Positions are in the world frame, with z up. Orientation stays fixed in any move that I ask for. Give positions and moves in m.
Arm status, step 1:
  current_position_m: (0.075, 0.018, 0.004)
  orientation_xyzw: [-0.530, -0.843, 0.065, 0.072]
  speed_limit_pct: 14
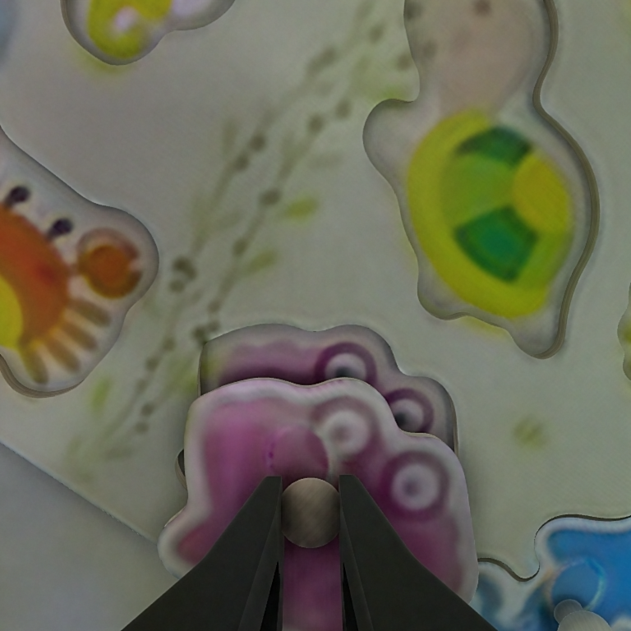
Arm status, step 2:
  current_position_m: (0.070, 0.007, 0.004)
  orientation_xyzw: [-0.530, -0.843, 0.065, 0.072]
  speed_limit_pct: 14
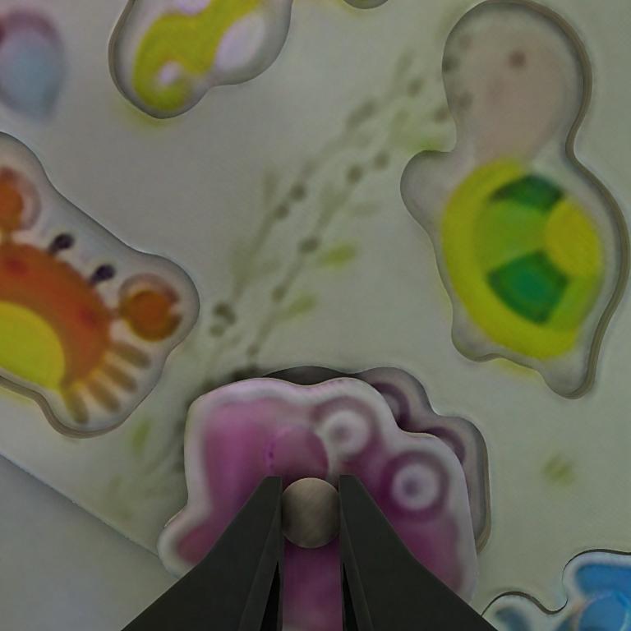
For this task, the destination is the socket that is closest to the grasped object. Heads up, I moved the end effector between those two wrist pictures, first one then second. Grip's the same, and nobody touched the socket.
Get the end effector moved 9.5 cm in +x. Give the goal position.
(0.165, 0.007, 0.004)

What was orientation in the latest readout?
[-0.530, -0.843, 0.065, 0.072]

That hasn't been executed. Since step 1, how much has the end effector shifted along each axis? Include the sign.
(-0.005, -0.011, 0.000)
